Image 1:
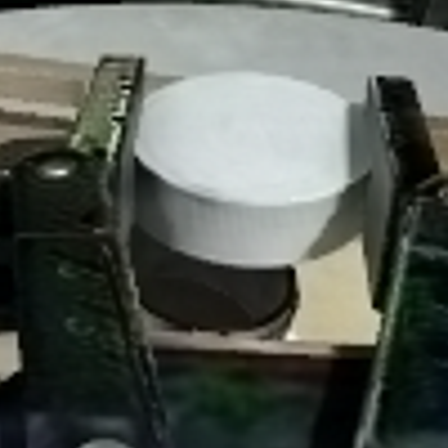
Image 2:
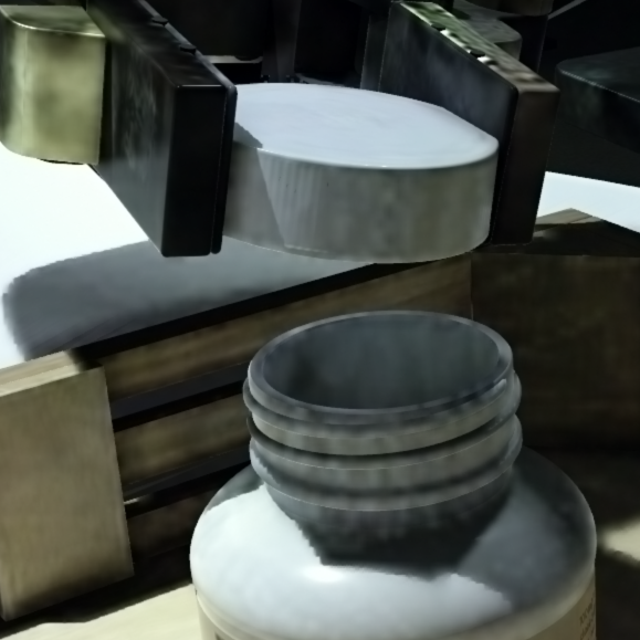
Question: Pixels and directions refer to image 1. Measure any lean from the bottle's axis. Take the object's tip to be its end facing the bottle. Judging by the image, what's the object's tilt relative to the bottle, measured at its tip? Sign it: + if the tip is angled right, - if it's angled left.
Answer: 10°

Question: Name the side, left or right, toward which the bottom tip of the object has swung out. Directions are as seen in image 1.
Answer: right

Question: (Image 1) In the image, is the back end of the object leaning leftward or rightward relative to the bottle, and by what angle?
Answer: Leftward, 10°

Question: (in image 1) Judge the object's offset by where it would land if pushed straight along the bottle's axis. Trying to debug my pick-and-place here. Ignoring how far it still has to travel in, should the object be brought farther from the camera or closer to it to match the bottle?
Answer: Farther

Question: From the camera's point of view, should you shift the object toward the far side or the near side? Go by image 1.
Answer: The far side

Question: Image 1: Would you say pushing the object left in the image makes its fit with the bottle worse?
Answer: No

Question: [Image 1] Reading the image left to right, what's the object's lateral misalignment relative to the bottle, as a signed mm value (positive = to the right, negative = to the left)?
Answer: +3.9 mm
